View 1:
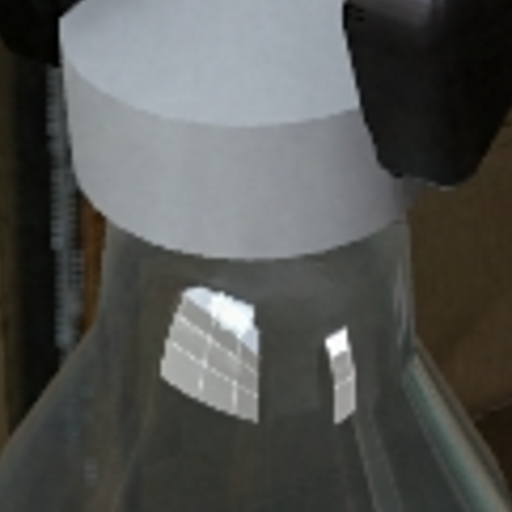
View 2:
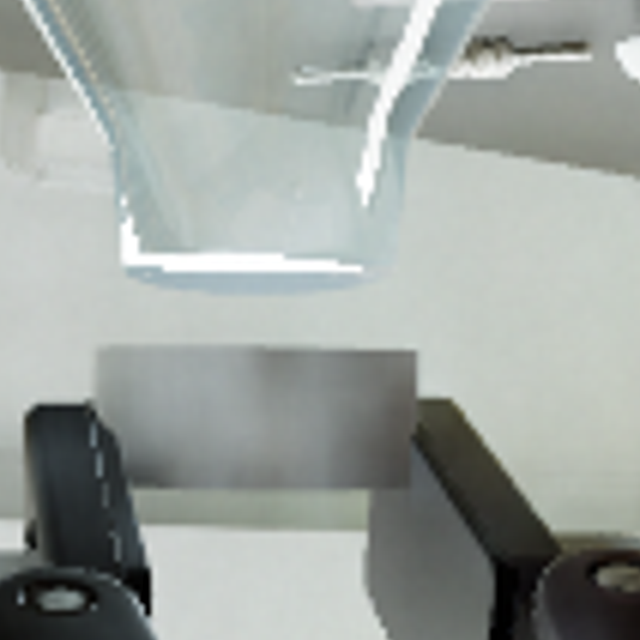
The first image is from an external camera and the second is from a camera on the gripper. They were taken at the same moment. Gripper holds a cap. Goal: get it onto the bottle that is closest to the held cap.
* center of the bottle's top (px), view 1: (258, 220)
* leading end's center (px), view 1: (255, 145)
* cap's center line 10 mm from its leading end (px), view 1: (253, 37)
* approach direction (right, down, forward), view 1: [-0.01, 0.81, 0.59]
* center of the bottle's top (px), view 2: (260, 271)
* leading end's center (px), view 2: (256, 349)
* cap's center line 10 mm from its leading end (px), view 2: (254, 460)
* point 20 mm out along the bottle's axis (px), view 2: (259, 491)
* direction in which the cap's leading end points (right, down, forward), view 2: [0.02, -1.00, 0.10]
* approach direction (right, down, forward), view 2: [0.03, -0.98, 0.22]
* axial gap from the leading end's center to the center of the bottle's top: 7 mm
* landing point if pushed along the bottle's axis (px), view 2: (256, 272)
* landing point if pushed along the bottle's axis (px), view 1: (252, 221)

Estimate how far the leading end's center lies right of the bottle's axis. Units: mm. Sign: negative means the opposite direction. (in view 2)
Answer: 0

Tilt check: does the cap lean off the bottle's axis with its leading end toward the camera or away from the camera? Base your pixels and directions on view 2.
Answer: toward

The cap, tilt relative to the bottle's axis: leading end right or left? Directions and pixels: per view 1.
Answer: right

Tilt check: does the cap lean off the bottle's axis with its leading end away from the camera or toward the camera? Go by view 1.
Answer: away
